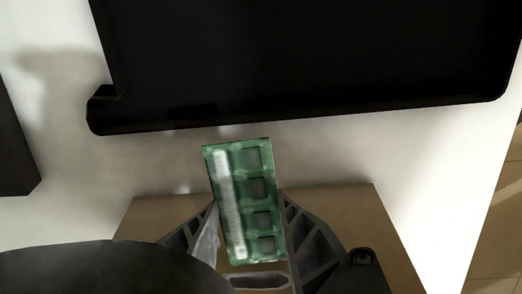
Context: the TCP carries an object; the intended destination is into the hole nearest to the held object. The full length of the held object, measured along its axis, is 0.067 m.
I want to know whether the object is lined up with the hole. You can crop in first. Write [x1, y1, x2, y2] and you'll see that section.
[160, 54, 400, 294]
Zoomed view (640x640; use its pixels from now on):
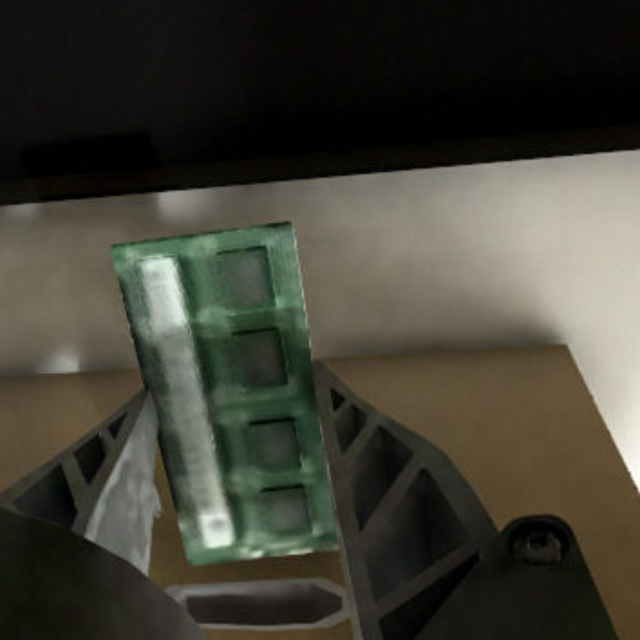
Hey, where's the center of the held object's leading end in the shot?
(263, 556)
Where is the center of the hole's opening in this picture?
(252, 605)
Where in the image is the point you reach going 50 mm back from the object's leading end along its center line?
(219, 327)
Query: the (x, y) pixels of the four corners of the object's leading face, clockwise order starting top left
(189, 562), (339, 546), (339, 550), (188, 566)
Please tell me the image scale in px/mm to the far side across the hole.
4.4
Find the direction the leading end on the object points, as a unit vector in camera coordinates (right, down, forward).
[0.14, 0.89, 0.44]
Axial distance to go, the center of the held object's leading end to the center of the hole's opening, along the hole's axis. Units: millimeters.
10.7 mm
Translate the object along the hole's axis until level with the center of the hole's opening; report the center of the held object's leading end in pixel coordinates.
(267, 595)
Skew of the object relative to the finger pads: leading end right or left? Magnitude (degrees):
Left, 1°
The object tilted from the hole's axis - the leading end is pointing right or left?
Right
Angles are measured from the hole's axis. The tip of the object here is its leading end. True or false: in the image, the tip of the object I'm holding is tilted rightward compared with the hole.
True
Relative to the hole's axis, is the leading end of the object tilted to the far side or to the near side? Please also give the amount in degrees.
Near side, 4°
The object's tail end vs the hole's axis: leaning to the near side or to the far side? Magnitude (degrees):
Far side, 4°
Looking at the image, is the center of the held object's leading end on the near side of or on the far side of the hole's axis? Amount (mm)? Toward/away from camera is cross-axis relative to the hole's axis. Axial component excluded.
Far side, 1.9 mm
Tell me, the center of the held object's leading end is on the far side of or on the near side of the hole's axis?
Far side
